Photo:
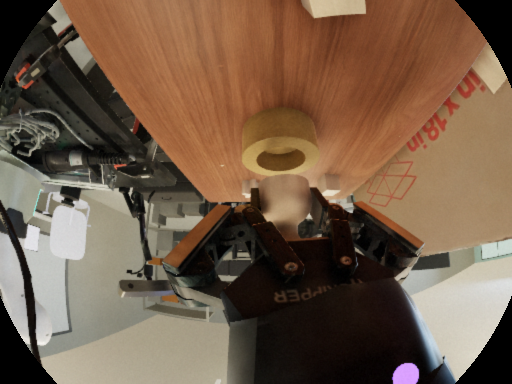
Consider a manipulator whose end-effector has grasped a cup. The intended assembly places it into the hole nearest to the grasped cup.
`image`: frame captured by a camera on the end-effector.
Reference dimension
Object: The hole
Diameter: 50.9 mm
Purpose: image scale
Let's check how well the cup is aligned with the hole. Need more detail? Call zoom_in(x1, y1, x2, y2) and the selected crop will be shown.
zoom_in(180, 80, 360, 260)
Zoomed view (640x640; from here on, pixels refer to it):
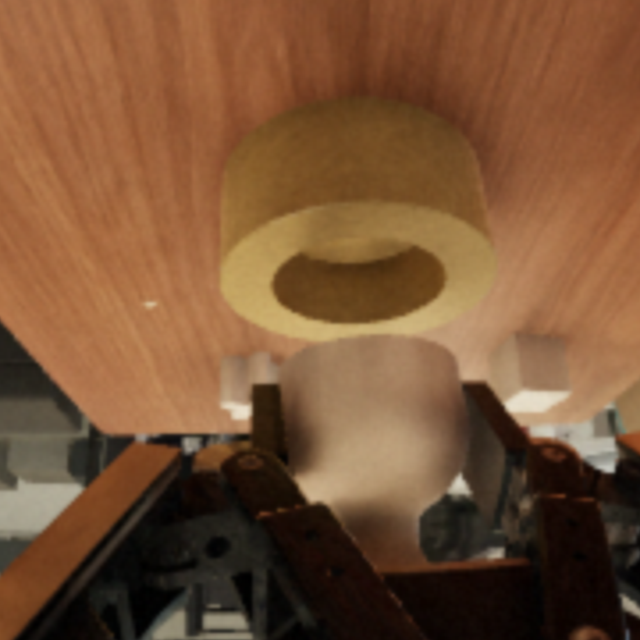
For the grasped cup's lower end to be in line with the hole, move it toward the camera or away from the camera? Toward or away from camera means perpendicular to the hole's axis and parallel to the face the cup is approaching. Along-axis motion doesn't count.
away
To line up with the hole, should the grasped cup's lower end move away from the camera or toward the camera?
away
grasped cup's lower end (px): (367, 372)
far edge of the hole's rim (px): (362, 323)
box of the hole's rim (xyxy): [272, 237, 446, 324]
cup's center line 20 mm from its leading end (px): (372, 448)
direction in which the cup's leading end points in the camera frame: [-0.01, -0.94, 0.34]
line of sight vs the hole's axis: 60.8°
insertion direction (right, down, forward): [-0.01, -0.94, 0.34]
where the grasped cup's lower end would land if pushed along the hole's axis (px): (360, 263)
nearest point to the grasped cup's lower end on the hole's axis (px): (366, 389)
